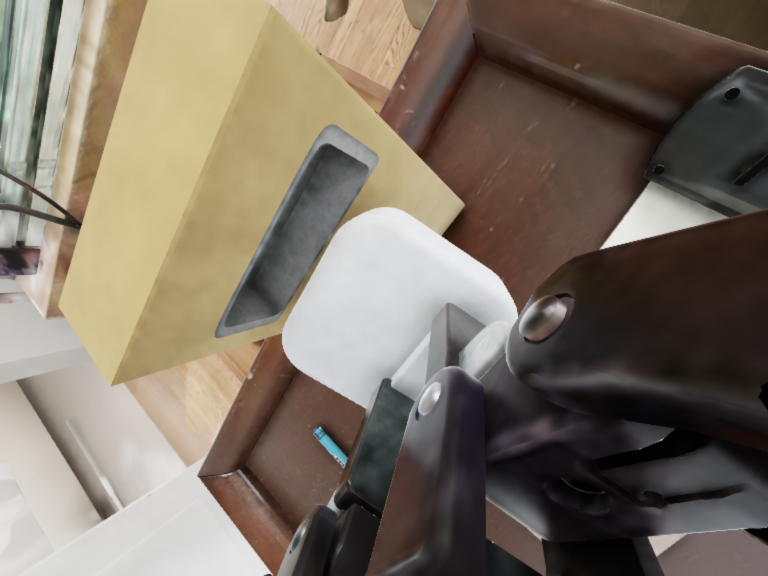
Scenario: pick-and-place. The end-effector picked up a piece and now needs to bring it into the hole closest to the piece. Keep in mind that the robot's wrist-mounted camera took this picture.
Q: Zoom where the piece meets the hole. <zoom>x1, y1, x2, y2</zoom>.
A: <zoom>80, 10, 540, 470</zoom>
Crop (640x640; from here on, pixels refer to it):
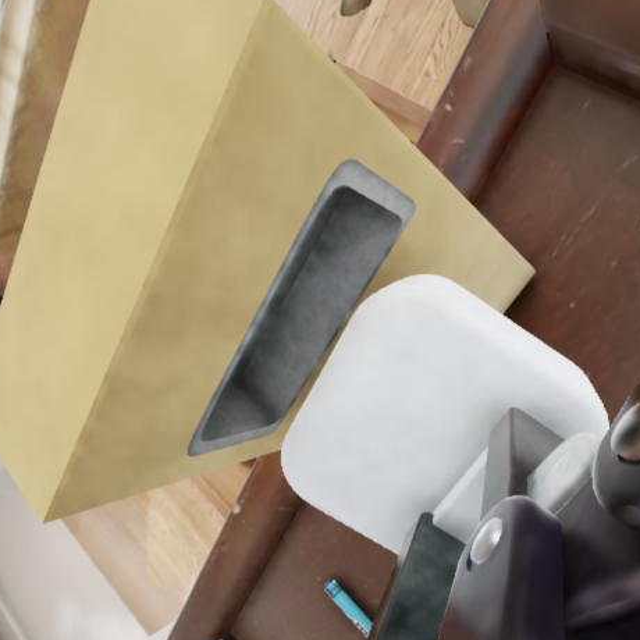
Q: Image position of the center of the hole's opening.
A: [299, 331]
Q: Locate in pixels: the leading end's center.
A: [332, 365]
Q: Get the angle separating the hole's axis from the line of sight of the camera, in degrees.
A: 58
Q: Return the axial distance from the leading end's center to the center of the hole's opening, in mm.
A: 10
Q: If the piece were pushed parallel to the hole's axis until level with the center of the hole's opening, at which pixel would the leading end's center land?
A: [304, 338]
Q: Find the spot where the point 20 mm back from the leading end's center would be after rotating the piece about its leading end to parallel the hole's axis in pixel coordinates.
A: [392, 424]
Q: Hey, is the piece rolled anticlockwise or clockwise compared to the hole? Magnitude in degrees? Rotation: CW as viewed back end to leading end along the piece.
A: 2° anticlockwise
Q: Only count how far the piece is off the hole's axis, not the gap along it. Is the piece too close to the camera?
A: No.
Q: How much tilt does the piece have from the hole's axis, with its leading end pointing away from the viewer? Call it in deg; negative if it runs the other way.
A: -16
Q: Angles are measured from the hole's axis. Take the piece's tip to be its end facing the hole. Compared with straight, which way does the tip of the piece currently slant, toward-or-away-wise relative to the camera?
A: Toward the camera
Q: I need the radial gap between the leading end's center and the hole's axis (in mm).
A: 4
